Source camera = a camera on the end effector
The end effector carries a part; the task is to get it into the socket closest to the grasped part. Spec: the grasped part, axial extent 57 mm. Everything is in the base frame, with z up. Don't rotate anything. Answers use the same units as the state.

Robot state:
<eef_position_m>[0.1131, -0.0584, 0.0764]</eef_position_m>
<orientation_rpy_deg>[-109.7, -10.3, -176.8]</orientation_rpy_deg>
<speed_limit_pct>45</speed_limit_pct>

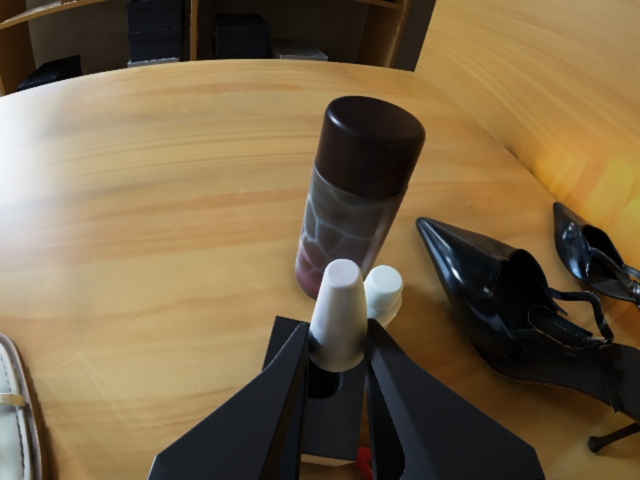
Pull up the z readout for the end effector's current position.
0.0764 m

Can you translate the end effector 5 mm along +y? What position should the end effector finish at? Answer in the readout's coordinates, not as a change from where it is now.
[0.1131, -0.0534, 0.0764]
